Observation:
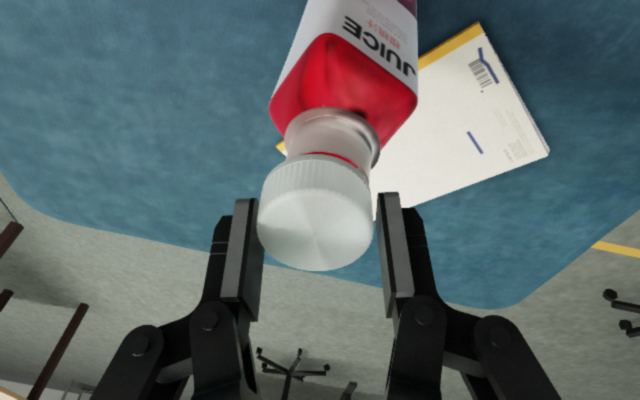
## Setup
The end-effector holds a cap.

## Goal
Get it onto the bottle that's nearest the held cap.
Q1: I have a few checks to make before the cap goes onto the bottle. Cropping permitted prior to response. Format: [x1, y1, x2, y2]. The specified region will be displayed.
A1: [240, 110, 420, 290]
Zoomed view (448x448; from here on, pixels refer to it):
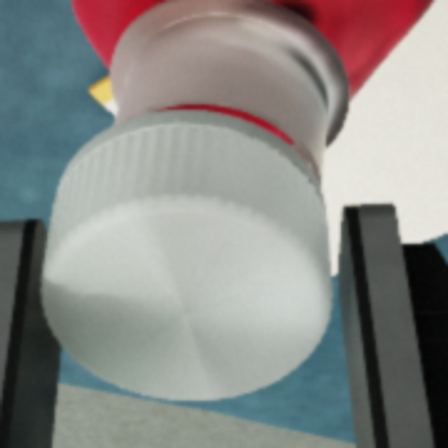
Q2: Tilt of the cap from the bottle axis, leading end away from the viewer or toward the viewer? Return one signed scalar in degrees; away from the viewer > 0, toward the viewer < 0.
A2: 10
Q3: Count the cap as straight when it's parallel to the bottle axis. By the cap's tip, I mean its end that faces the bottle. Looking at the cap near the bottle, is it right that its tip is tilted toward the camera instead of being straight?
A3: No
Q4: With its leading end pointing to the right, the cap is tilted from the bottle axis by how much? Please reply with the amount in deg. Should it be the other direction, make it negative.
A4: -6
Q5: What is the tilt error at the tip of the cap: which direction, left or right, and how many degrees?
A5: Left, 6°
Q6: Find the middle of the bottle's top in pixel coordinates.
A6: (211, 181)
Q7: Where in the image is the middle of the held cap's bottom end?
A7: (190, 220)
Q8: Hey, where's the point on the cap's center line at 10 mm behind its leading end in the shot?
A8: (189, 266)
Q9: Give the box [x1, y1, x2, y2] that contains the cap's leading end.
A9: [56, 108, 326, 314]
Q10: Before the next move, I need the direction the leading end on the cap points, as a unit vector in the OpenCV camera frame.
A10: [0.02, -0.66, 0.75]
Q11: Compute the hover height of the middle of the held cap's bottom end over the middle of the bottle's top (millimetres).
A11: 9
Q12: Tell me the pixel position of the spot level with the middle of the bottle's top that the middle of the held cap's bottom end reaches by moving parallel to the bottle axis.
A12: (199, 177)
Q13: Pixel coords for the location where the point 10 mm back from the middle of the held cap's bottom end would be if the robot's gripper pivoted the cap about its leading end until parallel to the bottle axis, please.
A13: (180, 273)
